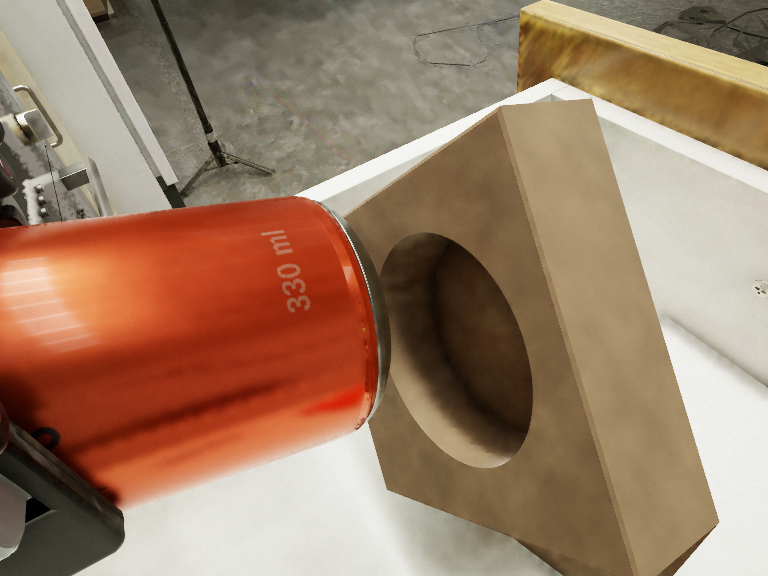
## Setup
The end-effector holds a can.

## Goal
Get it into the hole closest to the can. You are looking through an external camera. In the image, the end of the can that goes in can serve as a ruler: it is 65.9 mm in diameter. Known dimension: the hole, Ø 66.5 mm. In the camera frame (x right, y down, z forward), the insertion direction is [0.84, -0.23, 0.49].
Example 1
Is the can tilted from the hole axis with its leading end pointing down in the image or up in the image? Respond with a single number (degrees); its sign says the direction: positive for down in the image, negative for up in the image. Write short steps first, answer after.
Leading end at [346, 309]
50 mm back along its center line: [155, 353]
If it were straight, that would be at [157, 362]
The difference has a component of 9.9 px up in the image
At about 4.24 px/mm, that's 9.9 / 4.24 = 2.3 mm
Its back end leans asin(2.3 / 50) = 3° that way, so its leading end points down in the image
So: +3
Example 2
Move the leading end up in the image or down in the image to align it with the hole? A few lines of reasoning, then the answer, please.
Leading end at [346, 309], hole at [440, 350]
Gap along the axis ≈ 18.7 mm
Pushed straight in, it lands at [401, 293]
Its miss has a component of 66.2 px up in the image
Scale that way ≈ 3.5 px/mm
Offset = 66.2 / 3.5 = 18.9 mm
So: Down
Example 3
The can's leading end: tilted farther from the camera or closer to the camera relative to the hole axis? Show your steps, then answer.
Leading end at [346, 309]
50 mm back along its center line: [155, 353]
If it were straight, that would be at [157, 362]
The difference has a component of 1.1 px farther from the camera
At about 0.52 px/mm, that's 1.1 / 0.52 = 2.1 mm
Its back end leans asin(2.1 / 50) = 2° that way, so its leading end points closer to the camera
So: Closer
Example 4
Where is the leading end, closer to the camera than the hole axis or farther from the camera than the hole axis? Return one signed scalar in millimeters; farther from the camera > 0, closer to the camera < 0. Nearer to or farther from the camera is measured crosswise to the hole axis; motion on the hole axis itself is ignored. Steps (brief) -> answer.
Leading end at [346, 309], hole at [440, 350]
Gap along the axis ≈ 18.7 mm
Pushed straight in, it lands at [401, 293]
Its miss has a component of 19.7 px farther from the camera
Scale that way ≈ 1.85 px/mm
Offset = 19.7 / 1.85 = 10.6 mm
So: +10.6
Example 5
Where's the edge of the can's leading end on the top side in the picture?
[321, 216]
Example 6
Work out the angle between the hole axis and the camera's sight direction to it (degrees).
57°
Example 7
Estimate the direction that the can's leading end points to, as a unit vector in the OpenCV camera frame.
[0.87, -0.19, 0.45]
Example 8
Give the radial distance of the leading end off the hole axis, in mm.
21.7 mm
